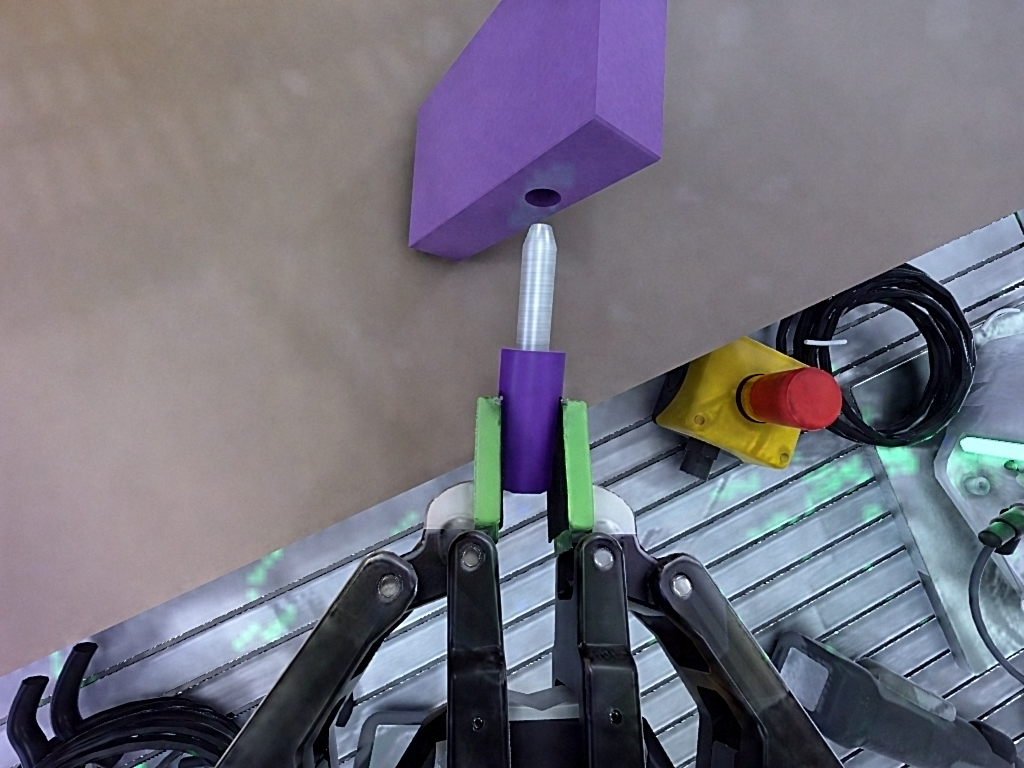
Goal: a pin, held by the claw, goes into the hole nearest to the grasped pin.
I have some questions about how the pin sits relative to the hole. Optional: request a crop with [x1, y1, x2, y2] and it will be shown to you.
[420, 130, 640, 350]
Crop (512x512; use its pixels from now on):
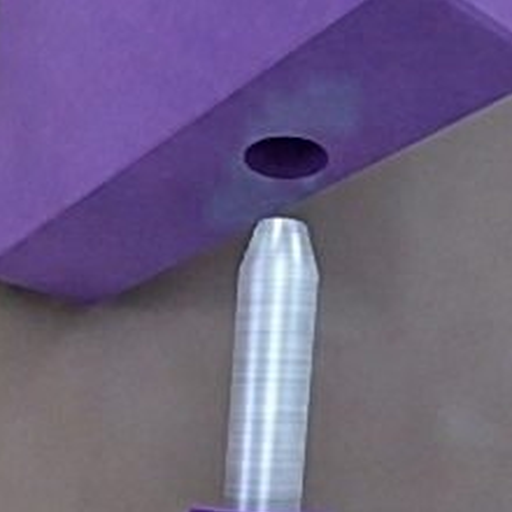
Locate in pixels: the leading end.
(282, 223)
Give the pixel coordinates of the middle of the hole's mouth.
(286, 158)
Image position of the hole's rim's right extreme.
(328, 160)
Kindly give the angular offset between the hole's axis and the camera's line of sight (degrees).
63°
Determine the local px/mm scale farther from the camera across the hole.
3.9
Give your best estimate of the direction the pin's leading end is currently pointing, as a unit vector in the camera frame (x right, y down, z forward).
[0.07, -0.99, -0.11]
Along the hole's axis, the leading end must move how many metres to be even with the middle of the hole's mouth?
0.0097 m
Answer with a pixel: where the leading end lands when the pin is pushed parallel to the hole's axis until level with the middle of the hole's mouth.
(286, 148)
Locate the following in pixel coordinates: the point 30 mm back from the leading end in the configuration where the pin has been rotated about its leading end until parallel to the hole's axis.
(269, 459)
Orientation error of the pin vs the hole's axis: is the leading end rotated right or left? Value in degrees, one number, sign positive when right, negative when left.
+1
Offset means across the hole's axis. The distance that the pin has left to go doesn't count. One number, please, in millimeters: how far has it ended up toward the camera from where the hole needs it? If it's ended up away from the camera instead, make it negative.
+2.5 mm
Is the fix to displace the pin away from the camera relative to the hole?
Yes
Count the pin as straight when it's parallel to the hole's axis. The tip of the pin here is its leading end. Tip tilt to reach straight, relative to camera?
10° away from the camera.
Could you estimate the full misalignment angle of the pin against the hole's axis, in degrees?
10°
